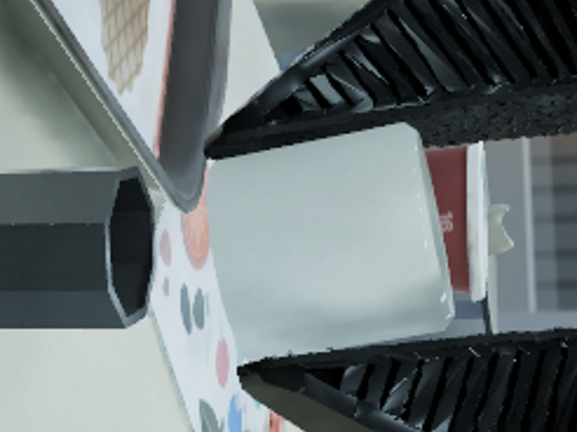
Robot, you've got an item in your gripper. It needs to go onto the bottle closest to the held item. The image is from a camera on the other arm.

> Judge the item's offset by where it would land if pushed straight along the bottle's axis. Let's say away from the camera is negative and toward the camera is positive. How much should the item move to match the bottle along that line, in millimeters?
+6 mm
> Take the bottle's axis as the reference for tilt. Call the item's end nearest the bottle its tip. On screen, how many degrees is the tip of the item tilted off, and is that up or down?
10°, down
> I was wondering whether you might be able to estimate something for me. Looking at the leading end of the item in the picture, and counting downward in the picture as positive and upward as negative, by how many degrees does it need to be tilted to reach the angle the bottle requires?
-10°
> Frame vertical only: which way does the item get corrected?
Toward the top
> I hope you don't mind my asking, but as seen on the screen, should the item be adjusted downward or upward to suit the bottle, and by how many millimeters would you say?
Upward, 2 mm
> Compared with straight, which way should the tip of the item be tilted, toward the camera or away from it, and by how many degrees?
Away from the camera, 2°
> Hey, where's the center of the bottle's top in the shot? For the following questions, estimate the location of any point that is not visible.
(132, 246)
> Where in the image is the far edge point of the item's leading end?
(256, 260)
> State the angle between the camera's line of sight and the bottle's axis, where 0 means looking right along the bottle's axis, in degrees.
71°
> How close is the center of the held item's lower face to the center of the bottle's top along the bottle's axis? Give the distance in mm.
12 mm
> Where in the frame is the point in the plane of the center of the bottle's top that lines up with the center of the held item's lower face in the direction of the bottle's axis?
(146, 262)
